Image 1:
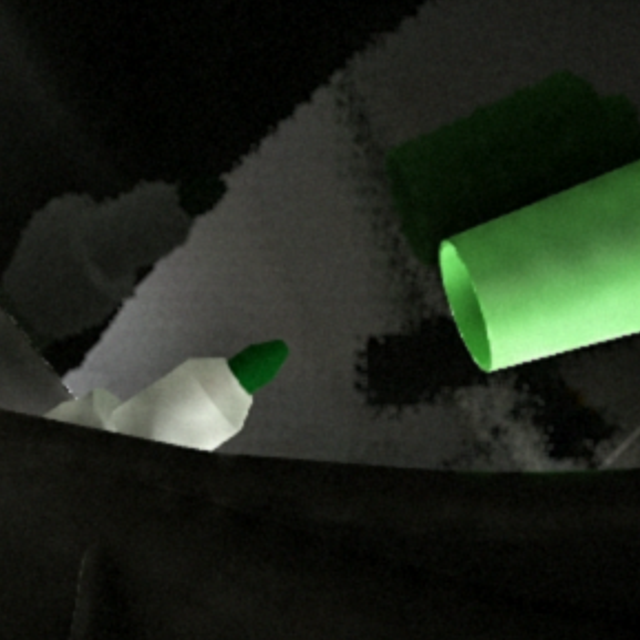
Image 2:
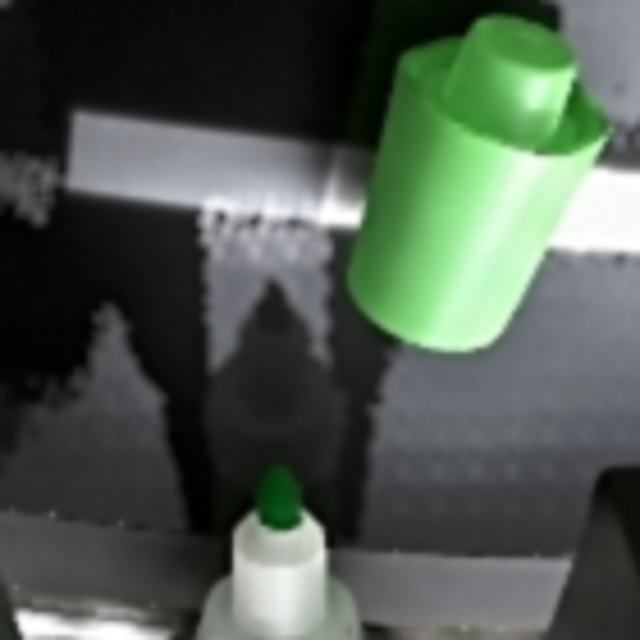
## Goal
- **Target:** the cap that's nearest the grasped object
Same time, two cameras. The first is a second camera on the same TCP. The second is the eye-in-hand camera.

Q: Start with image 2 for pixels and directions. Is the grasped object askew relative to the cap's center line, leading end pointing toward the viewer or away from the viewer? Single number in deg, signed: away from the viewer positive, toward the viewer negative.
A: +4
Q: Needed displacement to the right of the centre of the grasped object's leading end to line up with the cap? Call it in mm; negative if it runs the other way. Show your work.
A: Leading end at (278, 470), cap at (427, 295)
Gap along the axis ≈ 20.4 mm
Pushed straight in, it lands at (335, 316)
Its miss has a component of 77.9 px to the left
Scale that way ≈ 10.94 px/mm
Offset = 77.9 / 10.94 = 7.1 mm
Final answer: +7.1
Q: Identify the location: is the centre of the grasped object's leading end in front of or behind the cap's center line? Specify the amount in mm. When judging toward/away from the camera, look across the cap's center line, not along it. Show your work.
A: Image 2: leading end at (278, 470), cap at (427, 295)
Image 1: leading end at (286, 345), cap at (464, 306)
Let g be the gap along the axis, d the offset away from image 2's camera, and s the offset to the right in image 2
s ≈ -7.1 mm
In image 2 it looks 21.5 mm out along the axis: 0.82 g - 0.58 d - 0.02 s = 21.5
In image 1 it looks 17.8 mm out along the axis: 0.98 g + 0.18 d + 0.1 s = 17.8
Solving: g = 20.4 mm, d = -8.0 mm
Final answer: In front, 8.0 mm
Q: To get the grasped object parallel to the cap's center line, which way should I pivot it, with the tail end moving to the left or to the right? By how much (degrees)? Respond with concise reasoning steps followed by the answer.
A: Leading end at (278, 470)
20 mm back along its center line: (279, 615)
If it were straight, that would be at (231, 592)
The difference has a component of 53.9 px to the right
At about 9.53 px/mm, that's 53.9 / 9.53 = 5.7 mm
Its tail end leans asin(5.7 / 20) = 17° that way, so its leading end points to the left
Final answer: Left, 17°
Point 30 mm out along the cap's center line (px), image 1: (211, 391)
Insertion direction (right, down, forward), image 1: [0.94, -0.32, -0.10]
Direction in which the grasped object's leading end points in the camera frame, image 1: [0.80, -0.57, -0.18]
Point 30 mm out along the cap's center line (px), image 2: (339, 505)
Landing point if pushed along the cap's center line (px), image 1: (479, 279)
